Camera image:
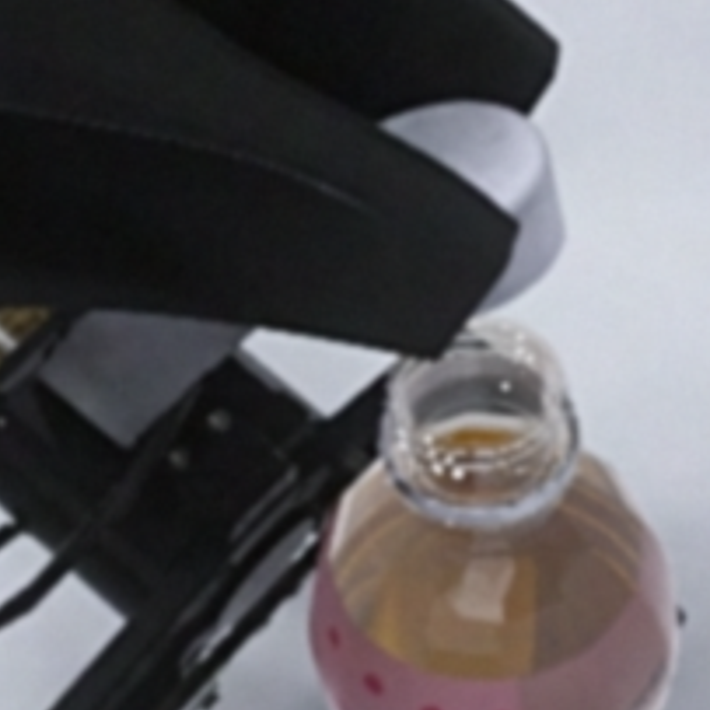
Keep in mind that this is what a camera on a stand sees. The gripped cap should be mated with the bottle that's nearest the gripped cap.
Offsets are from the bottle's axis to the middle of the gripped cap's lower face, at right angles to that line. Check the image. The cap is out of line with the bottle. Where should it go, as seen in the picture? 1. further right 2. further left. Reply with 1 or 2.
1
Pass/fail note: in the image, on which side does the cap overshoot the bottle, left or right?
Left
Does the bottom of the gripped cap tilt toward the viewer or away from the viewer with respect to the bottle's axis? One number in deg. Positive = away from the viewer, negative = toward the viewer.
-7
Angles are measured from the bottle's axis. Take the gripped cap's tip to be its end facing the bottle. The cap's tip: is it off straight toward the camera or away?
Toward, by 7°.
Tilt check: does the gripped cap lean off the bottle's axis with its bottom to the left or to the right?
right
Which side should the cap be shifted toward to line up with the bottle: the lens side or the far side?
the lens side
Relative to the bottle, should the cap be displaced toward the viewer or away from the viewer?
Toward the viewer
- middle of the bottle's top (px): (479, 380)
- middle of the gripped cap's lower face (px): (450, 247)
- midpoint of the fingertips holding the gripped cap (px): (504, 192)
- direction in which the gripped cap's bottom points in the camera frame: [0.27, 0.71, 0.65]
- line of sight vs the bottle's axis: 39 deg
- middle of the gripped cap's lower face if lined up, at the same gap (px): (471, 256)
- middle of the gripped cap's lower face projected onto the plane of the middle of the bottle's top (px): (460, 372)
